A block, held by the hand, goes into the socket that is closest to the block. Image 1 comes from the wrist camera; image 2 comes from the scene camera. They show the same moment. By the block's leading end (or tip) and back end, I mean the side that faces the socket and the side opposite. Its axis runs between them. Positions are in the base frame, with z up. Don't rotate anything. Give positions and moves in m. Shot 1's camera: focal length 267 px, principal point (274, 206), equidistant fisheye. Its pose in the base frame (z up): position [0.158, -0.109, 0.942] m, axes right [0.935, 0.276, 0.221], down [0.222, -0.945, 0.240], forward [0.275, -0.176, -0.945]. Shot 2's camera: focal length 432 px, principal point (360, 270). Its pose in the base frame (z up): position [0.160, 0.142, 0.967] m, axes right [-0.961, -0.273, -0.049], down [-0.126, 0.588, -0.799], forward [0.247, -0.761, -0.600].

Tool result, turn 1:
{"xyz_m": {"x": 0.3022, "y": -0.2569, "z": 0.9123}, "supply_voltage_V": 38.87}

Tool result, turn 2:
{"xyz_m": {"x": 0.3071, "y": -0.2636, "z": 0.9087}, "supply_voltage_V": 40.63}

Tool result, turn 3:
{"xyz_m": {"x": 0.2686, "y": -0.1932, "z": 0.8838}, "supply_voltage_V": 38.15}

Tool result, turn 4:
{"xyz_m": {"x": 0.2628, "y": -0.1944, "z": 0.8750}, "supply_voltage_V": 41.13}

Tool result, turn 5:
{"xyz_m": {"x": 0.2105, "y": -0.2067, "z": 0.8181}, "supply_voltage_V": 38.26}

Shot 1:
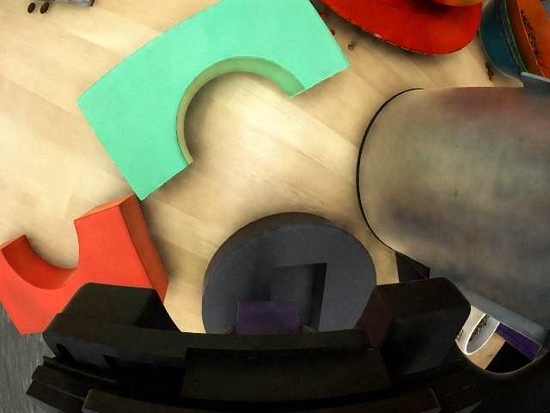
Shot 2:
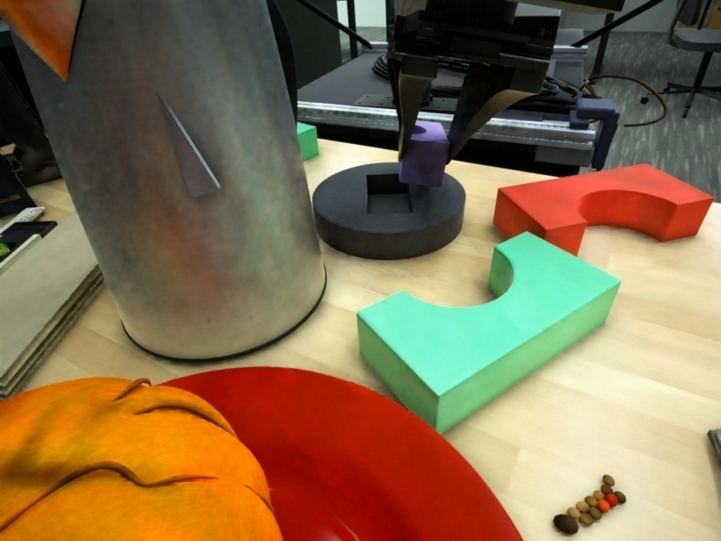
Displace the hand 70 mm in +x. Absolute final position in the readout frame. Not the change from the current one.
{"x": 0.2805, "y": -0.2067, "z": 0.8181}
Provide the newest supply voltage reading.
38.26 V
